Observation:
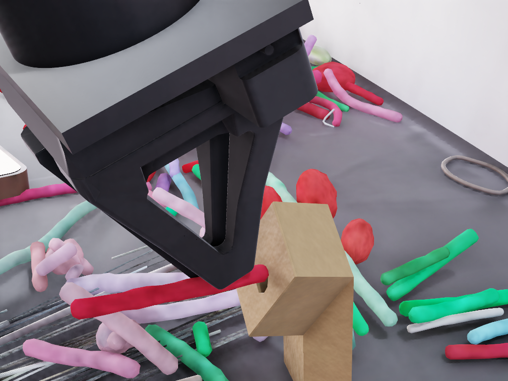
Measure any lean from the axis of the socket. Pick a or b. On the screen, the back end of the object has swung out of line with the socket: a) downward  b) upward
a

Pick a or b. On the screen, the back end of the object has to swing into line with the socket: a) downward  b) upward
b

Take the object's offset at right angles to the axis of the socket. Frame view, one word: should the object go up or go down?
down

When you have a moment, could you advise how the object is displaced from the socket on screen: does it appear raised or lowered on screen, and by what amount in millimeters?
Raised, 3 mm

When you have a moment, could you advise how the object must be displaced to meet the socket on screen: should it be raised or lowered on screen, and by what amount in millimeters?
Lowered, 3 mm

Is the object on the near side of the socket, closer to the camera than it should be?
Yes

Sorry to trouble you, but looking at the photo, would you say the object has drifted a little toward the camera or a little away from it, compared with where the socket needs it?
toward

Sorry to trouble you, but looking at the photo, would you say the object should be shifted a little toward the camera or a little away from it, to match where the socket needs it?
away

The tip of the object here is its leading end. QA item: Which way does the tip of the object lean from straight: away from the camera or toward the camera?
The tip leans 4° away from the camera.

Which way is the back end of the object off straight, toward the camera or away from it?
Toward the camera, by 4°.

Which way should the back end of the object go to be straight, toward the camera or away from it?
Away from the camera, by 4°.
